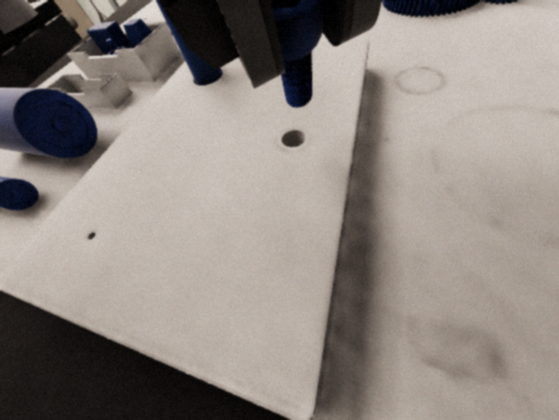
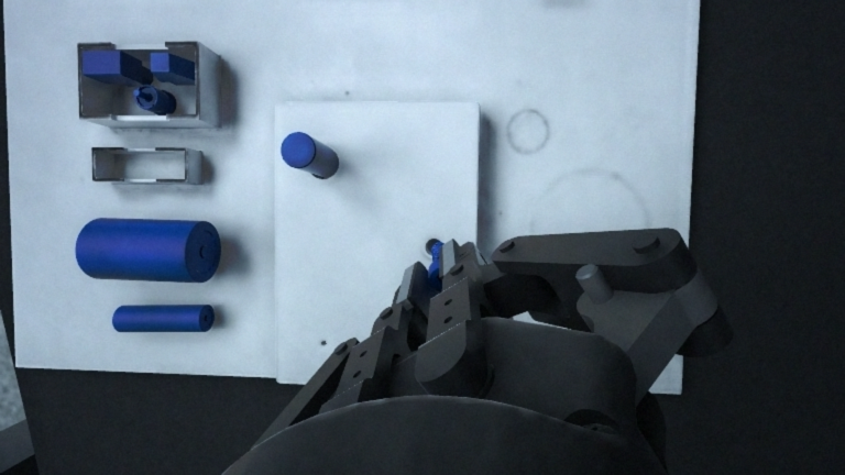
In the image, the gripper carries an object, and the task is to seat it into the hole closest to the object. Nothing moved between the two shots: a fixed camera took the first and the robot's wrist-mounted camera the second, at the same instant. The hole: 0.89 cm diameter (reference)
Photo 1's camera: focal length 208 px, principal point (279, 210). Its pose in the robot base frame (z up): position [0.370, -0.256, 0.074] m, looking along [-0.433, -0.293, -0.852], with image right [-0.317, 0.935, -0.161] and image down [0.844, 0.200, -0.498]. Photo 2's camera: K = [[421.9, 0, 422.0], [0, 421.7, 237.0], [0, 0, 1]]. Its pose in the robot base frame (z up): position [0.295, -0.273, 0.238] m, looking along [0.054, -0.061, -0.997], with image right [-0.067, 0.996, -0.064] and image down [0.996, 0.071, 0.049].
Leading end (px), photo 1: (299, 96)
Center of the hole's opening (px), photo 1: (293, 138)
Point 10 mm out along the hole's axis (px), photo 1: (290, 114)
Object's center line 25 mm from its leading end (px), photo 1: (289, 9)
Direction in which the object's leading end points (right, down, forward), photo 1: [0.17, 0.12, 0.98]
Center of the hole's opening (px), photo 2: (434, 247)
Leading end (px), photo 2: (440, 249)
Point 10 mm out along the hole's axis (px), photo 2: (433, 248)
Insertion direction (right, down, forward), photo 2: [0.06, -0.05, 1.00]
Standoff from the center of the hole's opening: 16.4 mm
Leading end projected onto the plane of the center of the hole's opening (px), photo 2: (440, 247)
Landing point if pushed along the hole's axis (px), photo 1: (302, 138)

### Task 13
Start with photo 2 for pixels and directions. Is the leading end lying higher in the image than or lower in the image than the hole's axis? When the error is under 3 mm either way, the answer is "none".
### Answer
none

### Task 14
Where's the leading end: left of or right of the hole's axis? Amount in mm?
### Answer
Right, 3.4 mm

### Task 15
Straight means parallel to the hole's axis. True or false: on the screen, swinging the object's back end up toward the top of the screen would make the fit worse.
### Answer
False

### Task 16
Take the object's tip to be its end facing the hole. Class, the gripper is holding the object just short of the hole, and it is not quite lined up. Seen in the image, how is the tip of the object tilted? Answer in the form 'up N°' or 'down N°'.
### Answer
up 22°

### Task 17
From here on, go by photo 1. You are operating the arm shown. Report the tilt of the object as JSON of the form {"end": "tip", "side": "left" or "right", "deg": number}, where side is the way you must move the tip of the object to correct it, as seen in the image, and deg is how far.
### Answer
{"end": "tip", "side": "left", "deg": 2}

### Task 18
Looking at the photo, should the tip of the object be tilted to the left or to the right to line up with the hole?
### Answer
To the left.
